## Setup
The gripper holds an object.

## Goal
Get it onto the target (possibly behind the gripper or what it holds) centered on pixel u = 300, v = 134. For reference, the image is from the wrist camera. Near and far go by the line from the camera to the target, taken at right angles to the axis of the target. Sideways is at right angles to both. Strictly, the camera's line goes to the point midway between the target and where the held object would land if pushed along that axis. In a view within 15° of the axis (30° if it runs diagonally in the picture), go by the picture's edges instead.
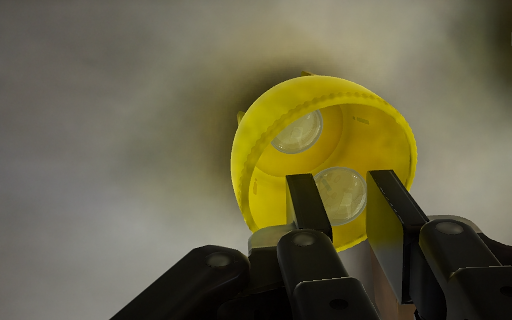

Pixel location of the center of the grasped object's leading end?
(334, 191)
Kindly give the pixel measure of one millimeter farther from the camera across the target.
2.4
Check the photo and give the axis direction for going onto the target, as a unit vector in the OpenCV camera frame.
[-0.29, -0.50, 0.82]
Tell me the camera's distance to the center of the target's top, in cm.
20.0 cm
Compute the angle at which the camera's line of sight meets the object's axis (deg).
39.1
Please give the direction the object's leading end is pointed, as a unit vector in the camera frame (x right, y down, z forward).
[-0.08, -0.56, 0.82]
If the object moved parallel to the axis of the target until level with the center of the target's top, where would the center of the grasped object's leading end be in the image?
(297, 141)
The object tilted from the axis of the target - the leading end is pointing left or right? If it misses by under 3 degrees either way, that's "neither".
Right
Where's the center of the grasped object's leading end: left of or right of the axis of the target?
Left
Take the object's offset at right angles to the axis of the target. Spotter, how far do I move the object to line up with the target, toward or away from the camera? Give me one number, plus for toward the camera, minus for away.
+1.6 mm
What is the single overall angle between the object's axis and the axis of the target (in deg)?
12.8
